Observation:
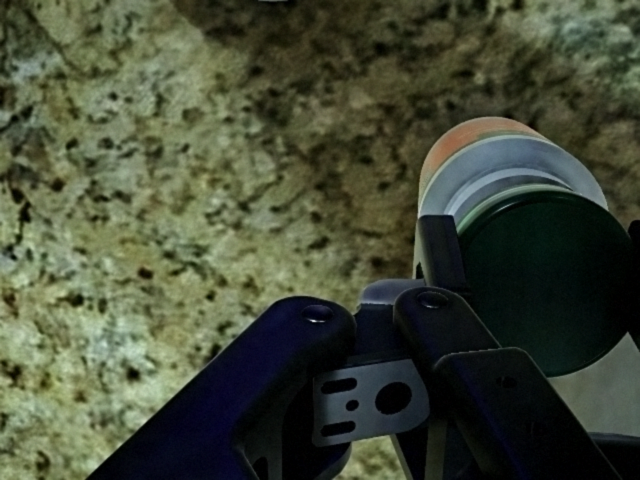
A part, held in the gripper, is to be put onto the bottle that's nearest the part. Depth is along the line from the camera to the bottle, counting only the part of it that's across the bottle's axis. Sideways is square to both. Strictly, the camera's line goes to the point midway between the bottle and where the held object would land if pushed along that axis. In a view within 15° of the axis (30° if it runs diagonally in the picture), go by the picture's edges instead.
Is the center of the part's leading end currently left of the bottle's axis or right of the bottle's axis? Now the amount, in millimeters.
Left, 0.4 mm

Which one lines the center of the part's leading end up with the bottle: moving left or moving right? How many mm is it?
Right, 0.4 mm

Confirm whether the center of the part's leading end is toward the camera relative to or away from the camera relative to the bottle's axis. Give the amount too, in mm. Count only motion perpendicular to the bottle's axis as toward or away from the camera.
Away, 0.1 mm

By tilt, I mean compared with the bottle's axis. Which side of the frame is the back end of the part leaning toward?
Right

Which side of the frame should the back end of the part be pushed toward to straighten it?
Left
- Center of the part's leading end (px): (530, 272)
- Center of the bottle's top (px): (522, 252)
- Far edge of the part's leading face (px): (569, 349)
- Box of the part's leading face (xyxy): [439, 183, 622, 358]
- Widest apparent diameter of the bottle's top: 161 px
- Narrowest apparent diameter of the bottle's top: 149 px
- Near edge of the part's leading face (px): (490, 193)
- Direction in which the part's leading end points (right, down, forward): [0.07, -0.19, 0.98]
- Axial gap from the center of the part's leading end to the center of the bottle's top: 17.8 mm
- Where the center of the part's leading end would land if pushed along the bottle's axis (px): (520, 253)
